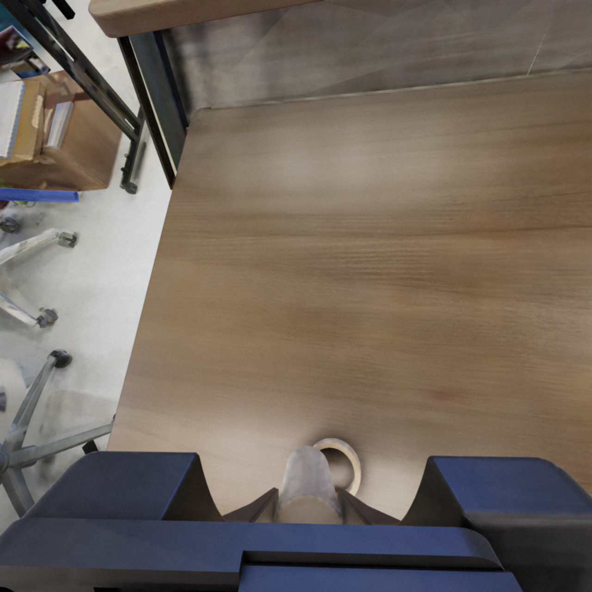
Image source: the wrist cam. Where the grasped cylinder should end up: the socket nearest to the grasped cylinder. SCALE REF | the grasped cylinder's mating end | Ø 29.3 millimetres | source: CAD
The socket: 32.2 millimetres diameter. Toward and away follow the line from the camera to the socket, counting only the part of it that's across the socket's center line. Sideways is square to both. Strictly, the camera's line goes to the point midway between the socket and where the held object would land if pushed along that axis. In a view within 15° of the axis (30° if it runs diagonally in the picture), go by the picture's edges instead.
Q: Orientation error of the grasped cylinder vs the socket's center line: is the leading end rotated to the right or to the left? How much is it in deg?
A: left, 9°
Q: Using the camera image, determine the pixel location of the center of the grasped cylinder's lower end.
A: (307,469)
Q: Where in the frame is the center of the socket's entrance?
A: (331,473)
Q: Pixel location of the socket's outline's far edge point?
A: (320,496)
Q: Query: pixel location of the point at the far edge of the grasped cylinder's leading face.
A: (298,490)
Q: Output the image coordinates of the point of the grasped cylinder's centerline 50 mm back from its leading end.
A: (308,498)
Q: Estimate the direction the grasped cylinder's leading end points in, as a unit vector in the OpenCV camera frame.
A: [0.03, 0.27, 0.96]
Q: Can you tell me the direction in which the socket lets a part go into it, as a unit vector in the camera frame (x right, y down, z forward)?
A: [0.21, 0.27, 0.94]
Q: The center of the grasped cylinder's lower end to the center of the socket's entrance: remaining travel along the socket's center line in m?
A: 0.0095 m
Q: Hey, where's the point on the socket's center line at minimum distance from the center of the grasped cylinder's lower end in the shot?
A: (329,477)
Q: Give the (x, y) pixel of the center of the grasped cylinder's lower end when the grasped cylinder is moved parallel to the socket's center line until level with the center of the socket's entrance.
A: (309,465)
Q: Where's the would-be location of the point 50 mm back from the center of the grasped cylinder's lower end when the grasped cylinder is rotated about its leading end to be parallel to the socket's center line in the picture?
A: (291,497)
